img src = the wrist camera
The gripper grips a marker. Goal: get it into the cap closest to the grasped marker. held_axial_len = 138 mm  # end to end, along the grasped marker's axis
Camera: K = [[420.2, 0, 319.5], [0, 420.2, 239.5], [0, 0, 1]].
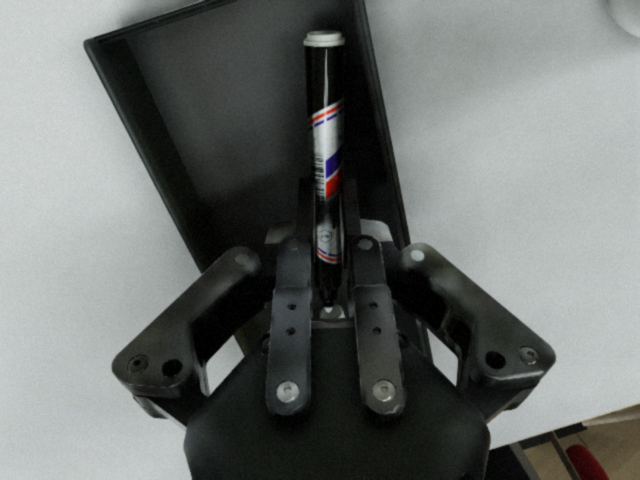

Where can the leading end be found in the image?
(328, 312)
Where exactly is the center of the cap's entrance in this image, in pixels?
(330, 311)
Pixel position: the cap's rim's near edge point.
(333, 318)
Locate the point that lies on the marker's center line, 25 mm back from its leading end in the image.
(327, 275)
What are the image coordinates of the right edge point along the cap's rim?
(340, 308)
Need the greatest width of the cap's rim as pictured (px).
21
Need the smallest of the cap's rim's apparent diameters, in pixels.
14
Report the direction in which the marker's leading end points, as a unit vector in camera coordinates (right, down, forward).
[0.02, 0.84, 0.54]
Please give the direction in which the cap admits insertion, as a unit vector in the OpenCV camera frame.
[0.27, 0.81, 0.51]
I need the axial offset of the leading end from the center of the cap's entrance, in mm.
4.7
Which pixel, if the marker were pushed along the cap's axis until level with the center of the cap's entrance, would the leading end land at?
(330, 318)
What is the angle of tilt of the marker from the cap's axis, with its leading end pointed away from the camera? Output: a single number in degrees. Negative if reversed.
+3.3
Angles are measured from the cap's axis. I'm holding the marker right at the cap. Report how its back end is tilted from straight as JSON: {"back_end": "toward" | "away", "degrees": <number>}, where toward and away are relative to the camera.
{"back_end": "toward", "degrees": 3.3}
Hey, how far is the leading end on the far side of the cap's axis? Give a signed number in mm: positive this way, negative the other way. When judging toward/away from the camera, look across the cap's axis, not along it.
-4.9
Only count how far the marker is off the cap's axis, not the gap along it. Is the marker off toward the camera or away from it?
toward
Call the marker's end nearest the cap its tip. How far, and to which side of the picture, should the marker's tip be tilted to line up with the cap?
14.0° to the right
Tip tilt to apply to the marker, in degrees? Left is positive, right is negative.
-14.0°
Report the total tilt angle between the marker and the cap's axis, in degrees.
14.4
